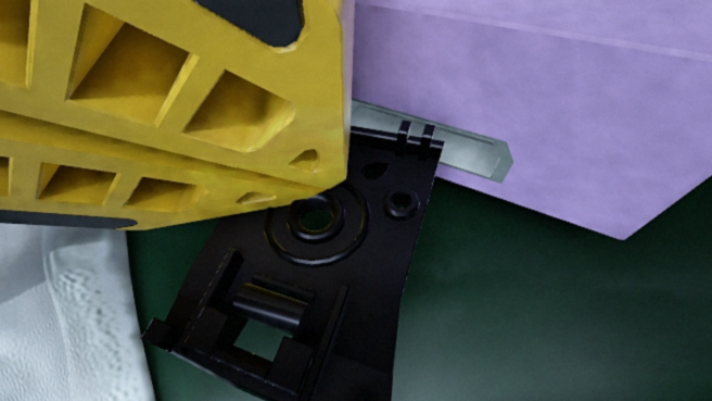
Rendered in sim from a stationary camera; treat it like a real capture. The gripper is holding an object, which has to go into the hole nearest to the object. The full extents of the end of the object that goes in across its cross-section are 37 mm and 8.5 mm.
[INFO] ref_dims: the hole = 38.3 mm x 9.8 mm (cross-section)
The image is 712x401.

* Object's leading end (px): (352, 127)
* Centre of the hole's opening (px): (411, 135)
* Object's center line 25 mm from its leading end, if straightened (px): (286, 214)
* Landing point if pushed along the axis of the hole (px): (376, 96)
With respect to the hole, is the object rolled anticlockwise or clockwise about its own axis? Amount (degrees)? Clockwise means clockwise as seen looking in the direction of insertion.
0 degrees
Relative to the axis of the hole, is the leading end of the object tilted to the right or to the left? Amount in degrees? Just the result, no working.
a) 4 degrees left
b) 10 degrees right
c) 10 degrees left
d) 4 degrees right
c
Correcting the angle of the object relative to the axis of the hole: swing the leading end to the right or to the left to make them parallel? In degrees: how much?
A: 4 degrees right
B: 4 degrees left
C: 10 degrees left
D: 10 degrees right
D
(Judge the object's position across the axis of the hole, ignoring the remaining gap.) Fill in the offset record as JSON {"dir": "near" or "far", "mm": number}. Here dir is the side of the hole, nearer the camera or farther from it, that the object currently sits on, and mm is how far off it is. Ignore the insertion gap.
{"dir": "near", "mm": 3.2}
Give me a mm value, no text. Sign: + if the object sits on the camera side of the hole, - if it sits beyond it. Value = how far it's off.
3.2
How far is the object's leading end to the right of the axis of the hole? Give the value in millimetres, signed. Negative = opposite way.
-11.7
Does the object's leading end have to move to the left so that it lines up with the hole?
No
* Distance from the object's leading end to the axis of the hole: 12.2 mm
